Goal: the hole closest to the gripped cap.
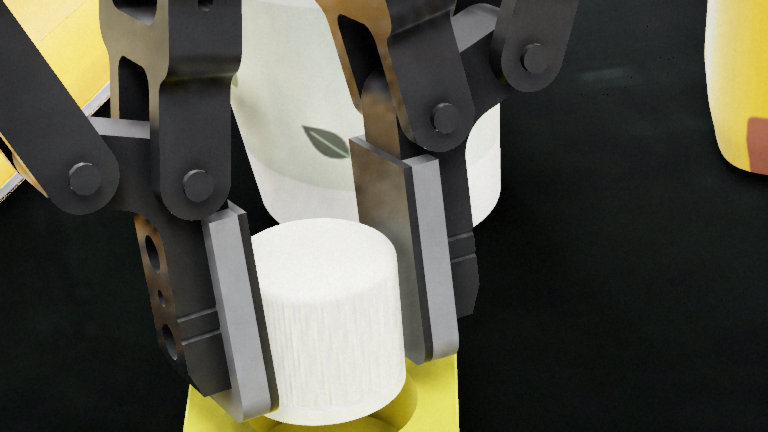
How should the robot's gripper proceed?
Swing the gripped cap's tail end 3° to the right and 5° nearer to the camera, pivoting on its lower end. Move the gripped cap 1 mm to the right and 2 mm nearer to the camera. Then slide it straight in.
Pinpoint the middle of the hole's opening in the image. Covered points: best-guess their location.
(329, 397)
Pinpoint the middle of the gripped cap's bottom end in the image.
(323, 380)
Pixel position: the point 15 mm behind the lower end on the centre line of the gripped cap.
(316, 307)
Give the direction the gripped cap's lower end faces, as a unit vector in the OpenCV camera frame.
[0.07, 0.88, 0.47]
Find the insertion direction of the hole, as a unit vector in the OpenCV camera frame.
[0.01, 0.84, 0.54]
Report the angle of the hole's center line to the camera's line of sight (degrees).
53°
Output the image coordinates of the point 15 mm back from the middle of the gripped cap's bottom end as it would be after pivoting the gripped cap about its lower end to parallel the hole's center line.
(321, 310)
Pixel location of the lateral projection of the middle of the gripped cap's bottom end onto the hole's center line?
(329, 386)
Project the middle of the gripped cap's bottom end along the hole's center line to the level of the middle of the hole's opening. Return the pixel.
(324, 391)
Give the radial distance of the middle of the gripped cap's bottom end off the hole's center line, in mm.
2 mm
